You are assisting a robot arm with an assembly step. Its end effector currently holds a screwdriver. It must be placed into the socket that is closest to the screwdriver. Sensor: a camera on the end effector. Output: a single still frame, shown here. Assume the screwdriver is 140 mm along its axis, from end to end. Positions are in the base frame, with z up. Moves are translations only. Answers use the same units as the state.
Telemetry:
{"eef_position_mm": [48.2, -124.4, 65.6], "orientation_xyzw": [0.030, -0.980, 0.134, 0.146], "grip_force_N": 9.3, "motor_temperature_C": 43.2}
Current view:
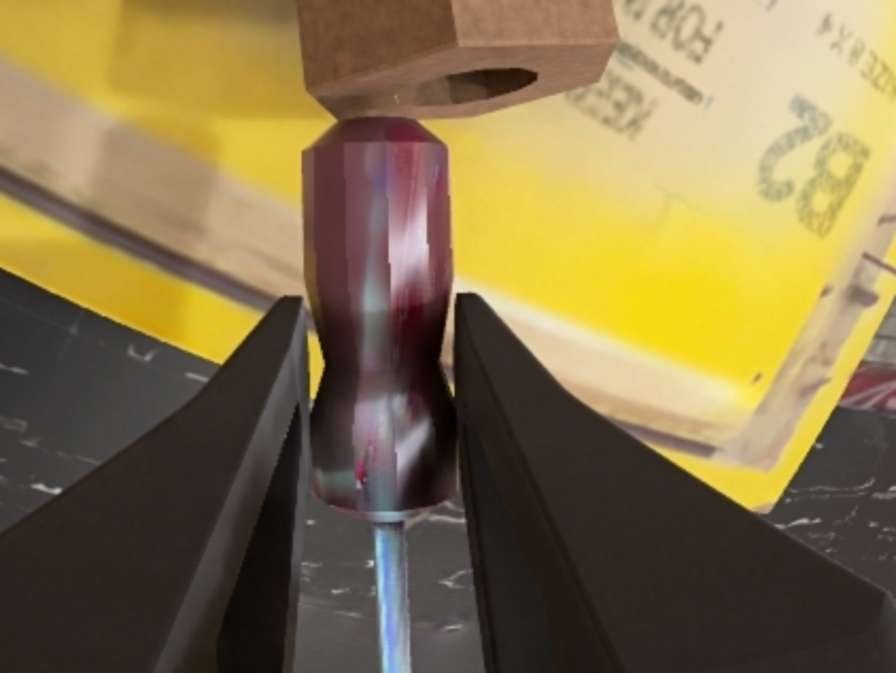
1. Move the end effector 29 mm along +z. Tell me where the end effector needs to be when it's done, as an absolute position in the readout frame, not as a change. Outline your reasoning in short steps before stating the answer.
Now at [48.2, -124.4, 65.6]
Move by [0.0, 0.0, 29.0]
x: 48.2 + 0.0 = 48.2
y: -124.4 + 0.0 = -124.4
z: 65.6 + 29.0 = 94.6
Answer: [48.2, -124.4, 94.6]
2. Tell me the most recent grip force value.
9.3 N
